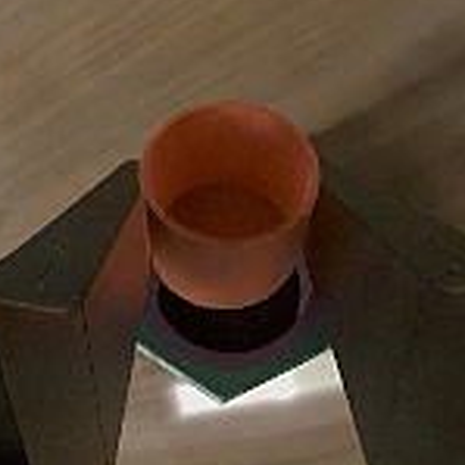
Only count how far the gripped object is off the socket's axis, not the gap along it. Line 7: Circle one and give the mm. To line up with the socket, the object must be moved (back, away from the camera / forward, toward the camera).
Forward, toward the camera, 4.3 mm

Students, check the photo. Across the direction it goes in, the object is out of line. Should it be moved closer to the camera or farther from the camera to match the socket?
Closer

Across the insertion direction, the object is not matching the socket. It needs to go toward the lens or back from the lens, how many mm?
Toward the lens, 4.3 mm.

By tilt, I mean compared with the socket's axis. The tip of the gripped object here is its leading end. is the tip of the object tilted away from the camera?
no

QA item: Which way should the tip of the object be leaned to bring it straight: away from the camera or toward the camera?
The tip should be leaned 11° away from the camera.

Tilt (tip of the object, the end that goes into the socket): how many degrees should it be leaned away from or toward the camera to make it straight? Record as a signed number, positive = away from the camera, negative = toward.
11°

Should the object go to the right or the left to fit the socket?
It should go to the right.

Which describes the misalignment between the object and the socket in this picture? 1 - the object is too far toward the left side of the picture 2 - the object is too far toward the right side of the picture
1
